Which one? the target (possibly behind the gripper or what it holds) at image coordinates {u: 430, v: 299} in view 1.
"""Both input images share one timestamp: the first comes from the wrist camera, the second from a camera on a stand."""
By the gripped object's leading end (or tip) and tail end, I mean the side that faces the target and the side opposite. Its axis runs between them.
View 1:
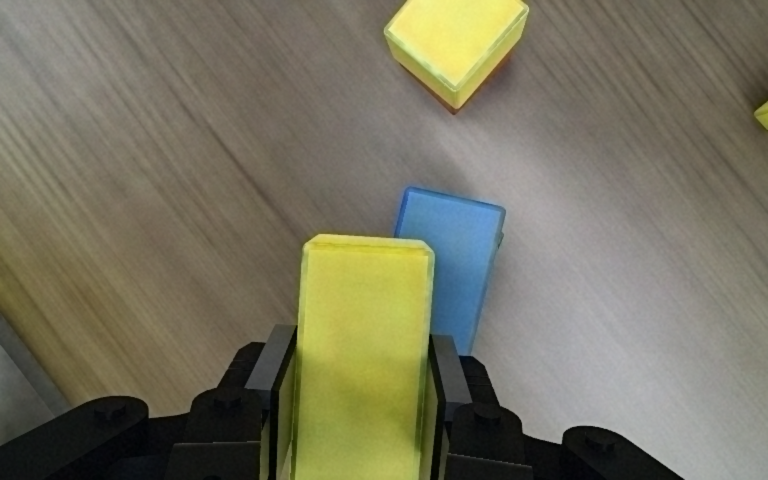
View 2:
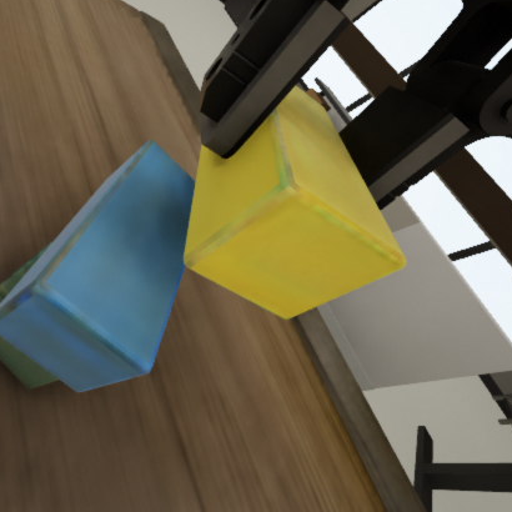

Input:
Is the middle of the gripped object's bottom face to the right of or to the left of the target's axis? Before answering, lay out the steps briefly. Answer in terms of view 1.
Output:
Leading end at (363, 351), target at (430, 299)
Gap along the axis ≈ 15.1 mm
Pushed straight on, it lands at (371, 340)
Its miss has a component of 58.7 px left
Scale that way ≈ 3.47 px/mm
Offset = 58.7 / 3.47 = 16.9 mm
=> left

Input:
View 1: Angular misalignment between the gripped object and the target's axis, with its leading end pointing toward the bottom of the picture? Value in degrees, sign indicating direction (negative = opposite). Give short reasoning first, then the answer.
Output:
Leading end at (363, 351)
20 mm back along its center line: (361, 372)
If it were straight, that would be at (349, 370)
The difference has a component of 2.1 px toward the bottom of the picture
At about 4.23 px/mm, that's 2.1 / 4.23 = 0.5 mm
Its tail end leans asin(0.5 / 20) = 1° that way, so its leading end points toward the top of the picture
=> -1

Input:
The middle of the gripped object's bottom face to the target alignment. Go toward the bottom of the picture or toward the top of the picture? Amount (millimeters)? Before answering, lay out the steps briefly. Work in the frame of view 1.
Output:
Leading end at (363, 351), target at (430, 299)
Gap along the axis ≈ 15.1 mm
Pushed straight on, it lands at (371, 340)
Its miss has a component of 42.3 px toward the bottom of the picture
Scale that way ≈ 3.47 px/mm
Offset = 42.3 / 3.47 = 12.2 mm
=> up, 12.2 mm

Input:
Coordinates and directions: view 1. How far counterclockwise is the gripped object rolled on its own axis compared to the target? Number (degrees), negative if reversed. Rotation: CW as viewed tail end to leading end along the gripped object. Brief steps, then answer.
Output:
Across its leading end, its midline runs from (308, 348) to (418, 355)
Matched to the target, that would run from (309, 339) to (416, 363)
So it's rolled about 9° counterclockwise
=> 9
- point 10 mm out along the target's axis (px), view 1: (428, 304)
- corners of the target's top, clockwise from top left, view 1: (402, 185), (506, 207), (457, 413), (357, 386)
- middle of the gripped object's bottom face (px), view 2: (235, 196)
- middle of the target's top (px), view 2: (152, 223)
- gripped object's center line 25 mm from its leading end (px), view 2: (301, 141)
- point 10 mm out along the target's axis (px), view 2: (177, 207)
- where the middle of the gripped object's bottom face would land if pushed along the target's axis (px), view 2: (200, 218)

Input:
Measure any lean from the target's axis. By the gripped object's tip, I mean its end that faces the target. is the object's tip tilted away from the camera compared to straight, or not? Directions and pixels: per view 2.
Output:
yes
